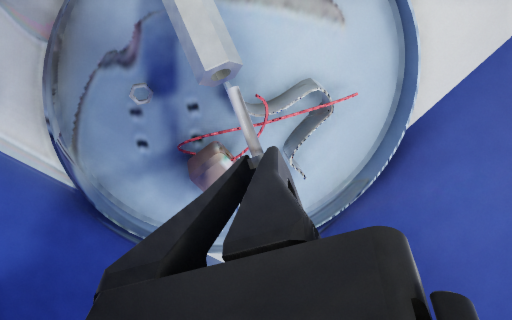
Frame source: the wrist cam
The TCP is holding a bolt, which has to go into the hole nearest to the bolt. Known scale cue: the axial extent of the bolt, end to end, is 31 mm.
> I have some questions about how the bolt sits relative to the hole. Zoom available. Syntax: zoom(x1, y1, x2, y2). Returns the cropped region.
zoom(180, 40, 300, 160)
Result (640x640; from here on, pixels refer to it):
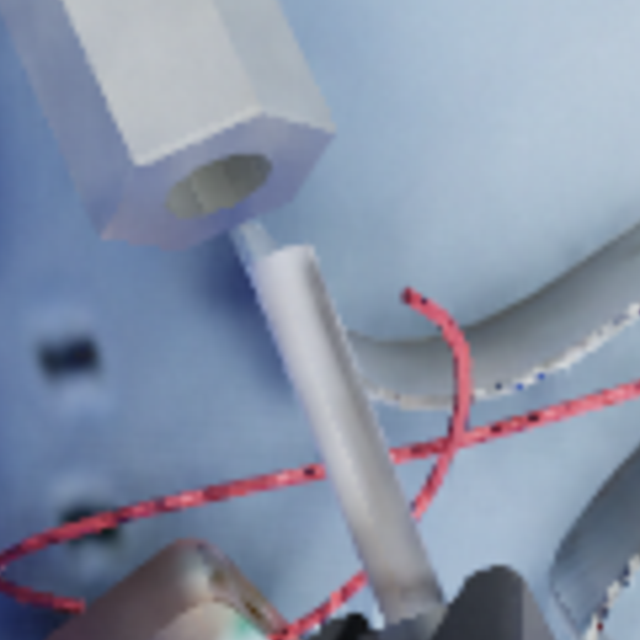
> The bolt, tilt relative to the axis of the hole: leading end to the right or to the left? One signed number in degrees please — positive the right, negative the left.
3.3
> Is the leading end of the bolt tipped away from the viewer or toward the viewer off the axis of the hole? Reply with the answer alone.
toward
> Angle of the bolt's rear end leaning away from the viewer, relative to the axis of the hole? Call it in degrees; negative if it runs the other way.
13.3
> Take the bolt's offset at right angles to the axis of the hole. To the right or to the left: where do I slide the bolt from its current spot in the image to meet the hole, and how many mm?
To the left, 2 mm
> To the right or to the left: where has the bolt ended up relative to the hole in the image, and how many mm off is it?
To the right, 2 mm
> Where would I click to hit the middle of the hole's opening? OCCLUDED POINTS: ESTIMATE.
(218, 185)
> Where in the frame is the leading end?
(279, 256)
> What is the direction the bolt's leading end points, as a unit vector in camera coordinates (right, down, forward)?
[-0.36, -0.93, -0.02]
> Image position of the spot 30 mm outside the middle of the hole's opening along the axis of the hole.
(386, 559)
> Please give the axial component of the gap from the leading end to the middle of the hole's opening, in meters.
0.007
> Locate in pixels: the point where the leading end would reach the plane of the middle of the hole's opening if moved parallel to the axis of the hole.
(243, 176)
